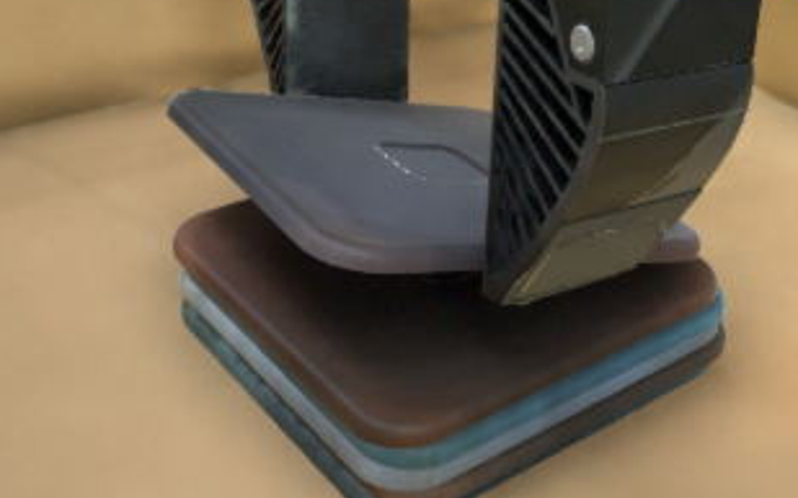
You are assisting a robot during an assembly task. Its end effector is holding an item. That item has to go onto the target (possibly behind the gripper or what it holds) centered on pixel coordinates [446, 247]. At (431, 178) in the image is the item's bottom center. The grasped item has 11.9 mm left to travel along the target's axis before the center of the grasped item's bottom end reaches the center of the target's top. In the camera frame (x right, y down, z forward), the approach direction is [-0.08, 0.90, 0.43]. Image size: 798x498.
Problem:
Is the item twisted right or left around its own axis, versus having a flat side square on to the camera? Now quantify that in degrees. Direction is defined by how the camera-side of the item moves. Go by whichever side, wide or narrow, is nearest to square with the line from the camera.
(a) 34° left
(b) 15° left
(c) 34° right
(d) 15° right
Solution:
c
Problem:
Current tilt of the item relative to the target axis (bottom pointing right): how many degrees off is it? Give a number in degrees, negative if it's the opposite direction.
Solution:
-11
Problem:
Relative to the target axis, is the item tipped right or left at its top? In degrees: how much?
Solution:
Right, 11°
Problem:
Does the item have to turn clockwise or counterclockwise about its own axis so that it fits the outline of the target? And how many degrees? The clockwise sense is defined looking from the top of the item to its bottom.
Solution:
Counterclockwise, 7°
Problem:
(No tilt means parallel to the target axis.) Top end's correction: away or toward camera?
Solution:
toward
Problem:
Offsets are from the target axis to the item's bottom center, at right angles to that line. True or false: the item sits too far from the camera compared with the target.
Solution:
True
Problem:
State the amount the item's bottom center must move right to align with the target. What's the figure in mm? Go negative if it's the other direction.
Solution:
2.9
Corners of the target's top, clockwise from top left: (152, 221), (483, 123), (740, 273), (386, 445)
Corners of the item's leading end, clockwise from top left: (151, 100), (493, 120), (721, 259), (329, 276)
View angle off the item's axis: 73°
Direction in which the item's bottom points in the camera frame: [-0.24, 0.94, 0.23]
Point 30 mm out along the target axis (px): (450, 93)
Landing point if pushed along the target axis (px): (430, 236)
